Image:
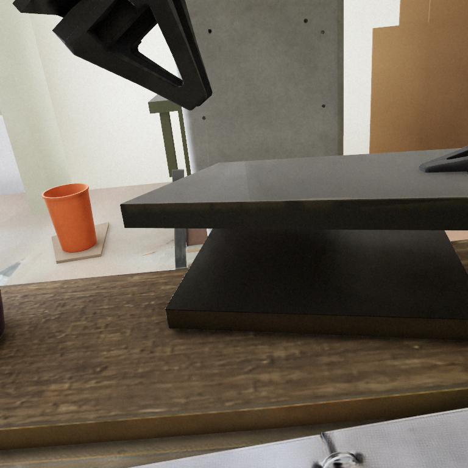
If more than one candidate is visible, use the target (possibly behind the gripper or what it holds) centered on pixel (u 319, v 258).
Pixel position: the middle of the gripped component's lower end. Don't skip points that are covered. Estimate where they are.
[304, 196]
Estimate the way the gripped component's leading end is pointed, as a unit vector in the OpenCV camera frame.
[0.12, 0.95, 0.29]
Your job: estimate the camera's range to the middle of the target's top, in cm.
33.6 cm
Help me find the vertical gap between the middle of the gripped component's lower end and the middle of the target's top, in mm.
46.8 mm
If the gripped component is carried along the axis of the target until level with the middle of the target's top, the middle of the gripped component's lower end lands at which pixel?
[306, 255]
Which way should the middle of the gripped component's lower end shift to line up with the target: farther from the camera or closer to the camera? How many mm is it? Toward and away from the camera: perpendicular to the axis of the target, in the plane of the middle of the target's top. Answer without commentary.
closer, 4.7 mm
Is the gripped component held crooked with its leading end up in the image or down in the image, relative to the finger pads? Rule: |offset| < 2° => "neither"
down
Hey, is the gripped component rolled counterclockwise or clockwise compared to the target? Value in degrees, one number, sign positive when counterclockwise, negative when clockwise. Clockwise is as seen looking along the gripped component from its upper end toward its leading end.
-11
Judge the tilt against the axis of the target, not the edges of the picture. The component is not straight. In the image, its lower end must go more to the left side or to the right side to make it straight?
left
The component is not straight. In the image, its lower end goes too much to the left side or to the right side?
right
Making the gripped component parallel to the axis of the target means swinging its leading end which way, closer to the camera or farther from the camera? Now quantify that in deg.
farther, 7°
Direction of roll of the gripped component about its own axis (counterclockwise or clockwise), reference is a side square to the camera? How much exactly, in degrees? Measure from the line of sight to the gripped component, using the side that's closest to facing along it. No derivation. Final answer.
clockwise, 16°
